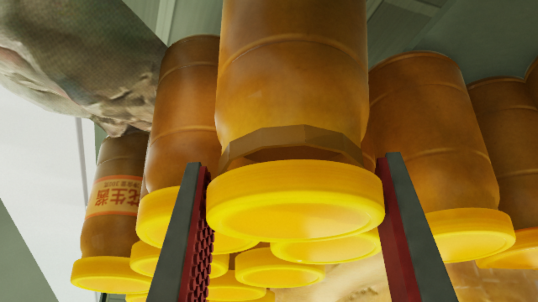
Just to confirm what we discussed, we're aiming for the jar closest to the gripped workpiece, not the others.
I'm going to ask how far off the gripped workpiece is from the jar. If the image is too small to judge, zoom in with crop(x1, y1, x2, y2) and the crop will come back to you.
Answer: crop(130, 12, 420, 302)
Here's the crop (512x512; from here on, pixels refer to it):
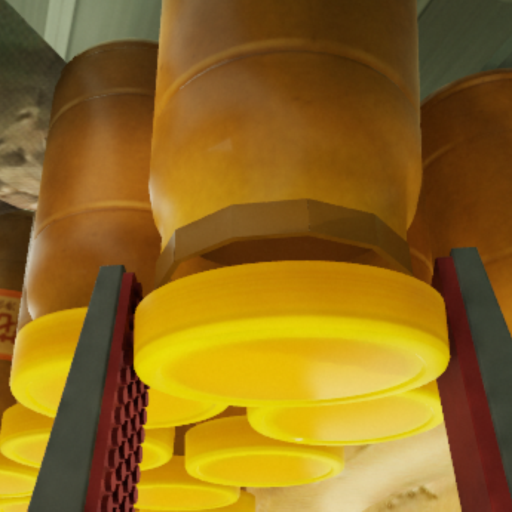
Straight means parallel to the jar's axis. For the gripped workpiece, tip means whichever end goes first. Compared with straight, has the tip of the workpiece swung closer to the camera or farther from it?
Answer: closer
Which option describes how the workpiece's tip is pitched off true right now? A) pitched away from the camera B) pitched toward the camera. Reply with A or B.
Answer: B
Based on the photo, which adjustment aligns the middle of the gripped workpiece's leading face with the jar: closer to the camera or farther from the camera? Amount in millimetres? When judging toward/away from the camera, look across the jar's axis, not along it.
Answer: Farther, 4.1 mm
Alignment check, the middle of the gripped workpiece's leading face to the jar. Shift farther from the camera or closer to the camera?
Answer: Farther
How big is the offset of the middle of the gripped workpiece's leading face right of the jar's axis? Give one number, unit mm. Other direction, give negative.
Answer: +0.7
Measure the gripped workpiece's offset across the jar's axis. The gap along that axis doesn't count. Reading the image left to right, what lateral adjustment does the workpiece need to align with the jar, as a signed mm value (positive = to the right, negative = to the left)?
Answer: -0.7 mm
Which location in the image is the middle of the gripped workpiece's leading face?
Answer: (288, 321)
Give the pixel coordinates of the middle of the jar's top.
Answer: (283, 298)
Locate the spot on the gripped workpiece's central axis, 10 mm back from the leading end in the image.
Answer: (290, 371)
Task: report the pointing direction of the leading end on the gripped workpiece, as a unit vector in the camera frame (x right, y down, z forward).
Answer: [-0.01, -0.91, 0.42]
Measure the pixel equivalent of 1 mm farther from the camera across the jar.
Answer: 2.2
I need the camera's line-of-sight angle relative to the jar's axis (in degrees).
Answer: 64°
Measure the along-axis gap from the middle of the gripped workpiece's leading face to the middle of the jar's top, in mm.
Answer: 6.9 mm
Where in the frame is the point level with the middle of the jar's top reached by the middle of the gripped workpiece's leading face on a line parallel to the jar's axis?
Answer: (287, 289)
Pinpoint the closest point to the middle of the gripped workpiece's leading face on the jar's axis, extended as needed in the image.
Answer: (285, 329)
